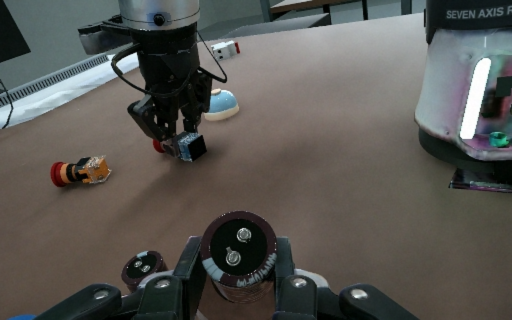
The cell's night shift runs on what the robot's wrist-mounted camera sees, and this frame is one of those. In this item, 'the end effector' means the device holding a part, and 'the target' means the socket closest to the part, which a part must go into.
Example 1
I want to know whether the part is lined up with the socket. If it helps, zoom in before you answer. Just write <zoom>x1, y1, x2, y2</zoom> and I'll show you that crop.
<zoom>170, 190, 300, 320</zoom>
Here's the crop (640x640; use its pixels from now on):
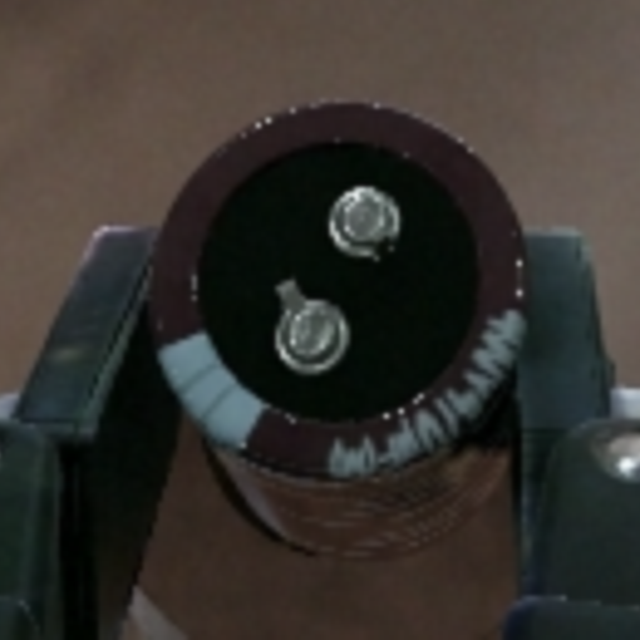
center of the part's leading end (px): [369, 404]
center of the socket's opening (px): [343, 406]
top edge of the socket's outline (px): [346, 265]
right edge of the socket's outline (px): [485, 410]
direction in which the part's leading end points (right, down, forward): [0.03, 0.50, 0.86]
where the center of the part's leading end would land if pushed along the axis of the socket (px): [354, 445]
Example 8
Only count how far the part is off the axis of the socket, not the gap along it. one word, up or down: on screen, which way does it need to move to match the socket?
up
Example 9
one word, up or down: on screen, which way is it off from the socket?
down
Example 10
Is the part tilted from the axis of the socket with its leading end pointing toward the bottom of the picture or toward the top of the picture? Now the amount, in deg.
up, 1 degree
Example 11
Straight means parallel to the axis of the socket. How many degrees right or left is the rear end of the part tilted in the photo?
8° left.
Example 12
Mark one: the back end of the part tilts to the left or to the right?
left
